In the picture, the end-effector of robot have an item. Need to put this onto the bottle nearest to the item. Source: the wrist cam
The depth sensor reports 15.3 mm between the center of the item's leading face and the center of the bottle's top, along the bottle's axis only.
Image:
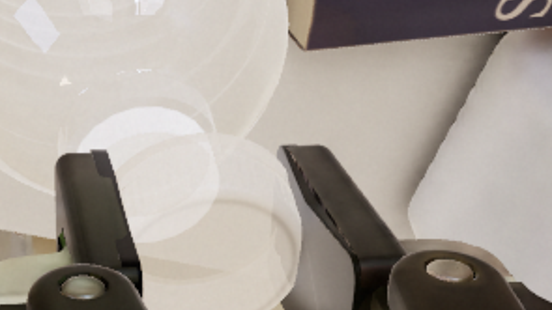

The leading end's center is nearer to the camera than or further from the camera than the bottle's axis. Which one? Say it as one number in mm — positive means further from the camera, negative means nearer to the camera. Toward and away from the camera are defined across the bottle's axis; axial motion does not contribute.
-6.6

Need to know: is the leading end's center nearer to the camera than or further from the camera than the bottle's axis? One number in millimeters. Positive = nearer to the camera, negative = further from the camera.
6.6
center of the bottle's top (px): (148,189)
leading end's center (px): (193,213)
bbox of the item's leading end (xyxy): [94, 131, 293, 285]
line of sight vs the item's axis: 41.5°
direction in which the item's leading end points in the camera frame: [-0.06, -0.65, 0.75]
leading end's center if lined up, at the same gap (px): (165,256)
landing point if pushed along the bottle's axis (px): (174,147)
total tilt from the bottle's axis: 0.8°
